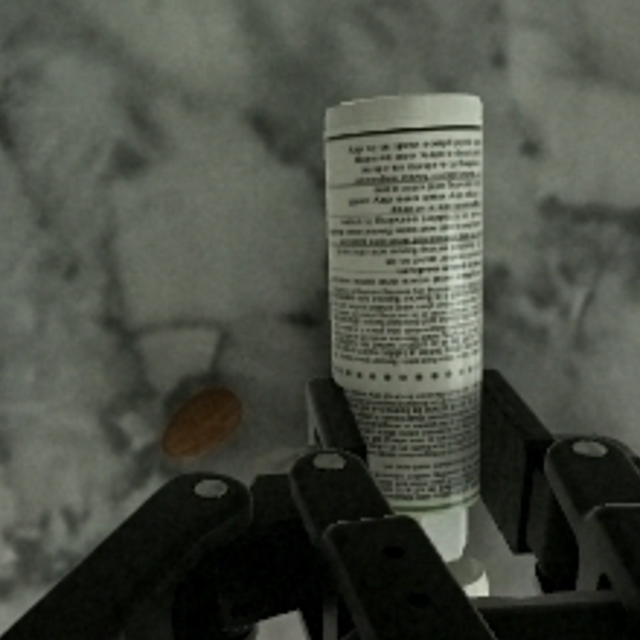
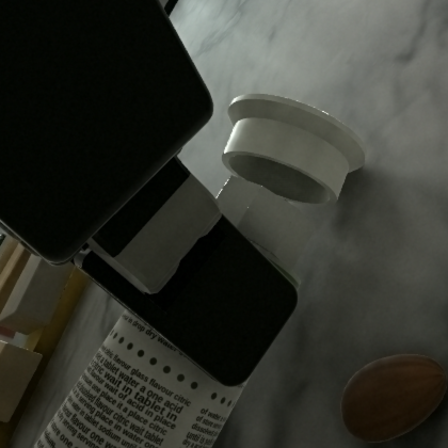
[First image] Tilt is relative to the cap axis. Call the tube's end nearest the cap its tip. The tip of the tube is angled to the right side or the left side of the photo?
It is angled to the left side.
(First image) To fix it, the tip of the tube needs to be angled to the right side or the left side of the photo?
It needs to be angled to the right side.
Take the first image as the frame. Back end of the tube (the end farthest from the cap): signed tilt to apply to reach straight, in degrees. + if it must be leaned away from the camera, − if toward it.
8°
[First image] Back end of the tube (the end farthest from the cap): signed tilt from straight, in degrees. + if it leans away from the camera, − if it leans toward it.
-8°
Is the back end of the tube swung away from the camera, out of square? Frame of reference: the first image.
No
